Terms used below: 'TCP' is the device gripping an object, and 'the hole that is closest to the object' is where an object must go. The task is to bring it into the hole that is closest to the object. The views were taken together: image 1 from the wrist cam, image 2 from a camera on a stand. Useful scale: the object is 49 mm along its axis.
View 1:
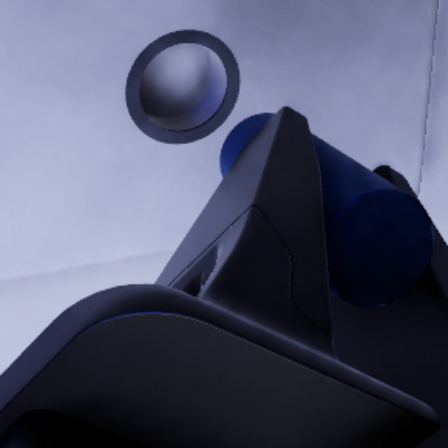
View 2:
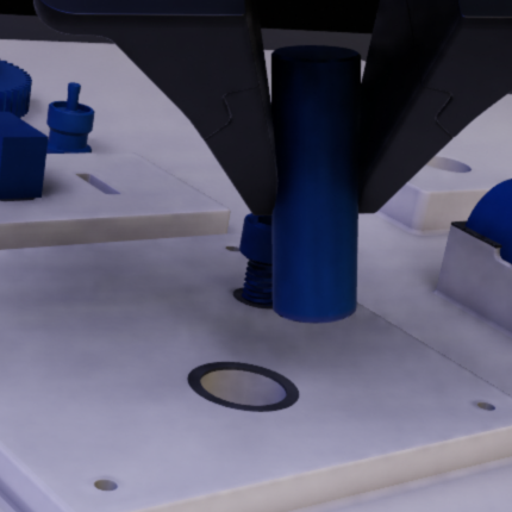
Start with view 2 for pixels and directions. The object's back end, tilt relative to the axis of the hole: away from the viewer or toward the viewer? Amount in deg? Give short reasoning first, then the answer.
If it were straight, the object would be seen about 69° from end-on
It's seen about 70° from end-on
Its back end leans 70 - 69 = 1° away from the viewer, so its leading end points toward the viewer
So: Away, 1°
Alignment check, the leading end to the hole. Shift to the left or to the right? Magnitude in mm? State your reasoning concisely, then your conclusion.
Leading end at [314, 309], hole at [243, 385]
Gap along the axis ≈ 18.8 mm
Pushed straight in, it lands at [297, 397]
Its miss has a component of 55.0 px to the right
Scale that way ≈ 5.1 px/mm
Offset = 55.0 / 5.1 = 10.8 mm
So: Left, 10.8 mm
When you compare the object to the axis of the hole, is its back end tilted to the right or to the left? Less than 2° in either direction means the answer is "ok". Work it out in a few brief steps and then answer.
Leading end at [314, 309]
30 mm back along its center line: [315, 156]
If it were straight, that would be at [343, 160]
The difference has a component of 28.3 px to the left
At about 5.44 px/mm, that's 28.3 / 5.44 = 5.2 mm
Its back end leans asin(5.2 / 30) = 10° that way, so its leading end points to the right
So: Left
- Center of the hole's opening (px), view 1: [184, 88]
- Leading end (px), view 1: [263, 157]
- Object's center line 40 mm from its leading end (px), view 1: [353, 228]
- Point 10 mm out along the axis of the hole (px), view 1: [204, 104]
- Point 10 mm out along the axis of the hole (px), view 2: [252, 339]
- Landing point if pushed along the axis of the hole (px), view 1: [222, 122]
